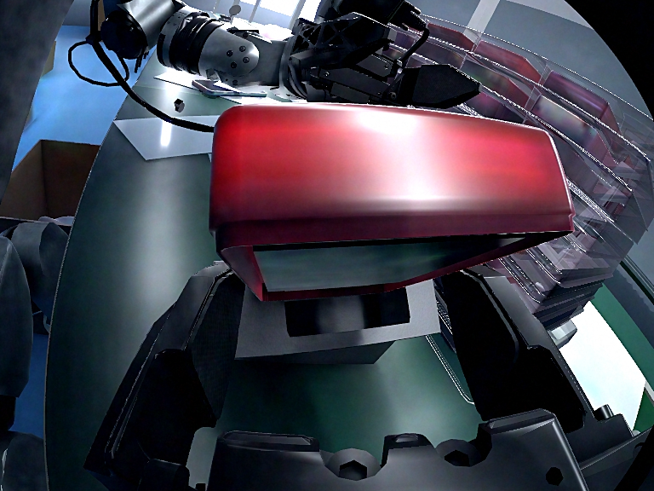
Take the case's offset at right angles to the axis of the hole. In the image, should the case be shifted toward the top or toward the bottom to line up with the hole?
Toward the bottom

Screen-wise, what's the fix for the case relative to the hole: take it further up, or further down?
Take it further down on the screen.

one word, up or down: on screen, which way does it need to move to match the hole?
down

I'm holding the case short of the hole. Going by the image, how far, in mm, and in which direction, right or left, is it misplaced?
14 mm, left

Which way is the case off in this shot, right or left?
It's off to the left.

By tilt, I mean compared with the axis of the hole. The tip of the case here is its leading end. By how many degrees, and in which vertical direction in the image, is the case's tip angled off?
4° up

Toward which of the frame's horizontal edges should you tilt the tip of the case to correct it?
Toward the bottom edge

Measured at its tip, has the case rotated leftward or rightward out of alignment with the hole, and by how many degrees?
Rightward, 3°

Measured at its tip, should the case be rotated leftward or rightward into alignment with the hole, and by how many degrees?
Leftward, 3°

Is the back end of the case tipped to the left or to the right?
left
